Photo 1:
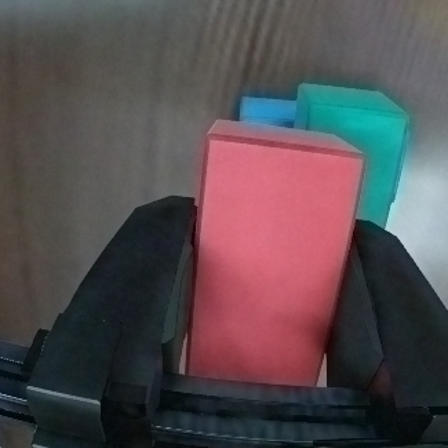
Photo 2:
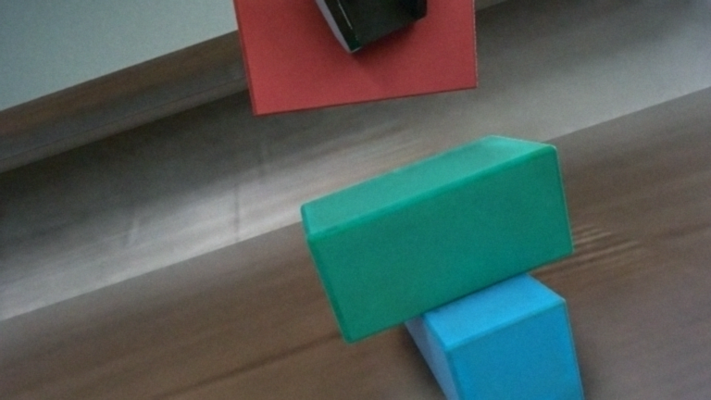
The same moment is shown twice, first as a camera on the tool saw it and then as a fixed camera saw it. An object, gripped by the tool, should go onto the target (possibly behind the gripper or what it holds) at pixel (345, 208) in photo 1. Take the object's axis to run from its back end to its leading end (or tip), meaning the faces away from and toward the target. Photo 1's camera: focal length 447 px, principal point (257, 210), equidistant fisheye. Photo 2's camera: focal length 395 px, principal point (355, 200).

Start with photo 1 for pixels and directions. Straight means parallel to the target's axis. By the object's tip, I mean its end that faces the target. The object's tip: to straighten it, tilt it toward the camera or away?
Toward, by 11°.
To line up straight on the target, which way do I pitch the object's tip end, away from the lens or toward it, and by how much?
Toward the lens, 11°
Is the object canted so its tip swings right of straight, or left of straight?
Left
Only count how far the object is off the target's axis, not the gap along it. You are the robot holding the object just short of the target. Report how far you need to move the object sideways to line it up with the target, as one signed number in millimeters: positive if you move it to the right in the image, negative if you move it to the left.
+25.1 mm
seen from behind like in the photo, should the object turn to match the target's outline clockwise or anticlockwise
anticlockwise
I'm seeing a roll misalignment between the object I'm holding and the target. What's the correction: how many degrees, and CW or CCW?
3° CCW
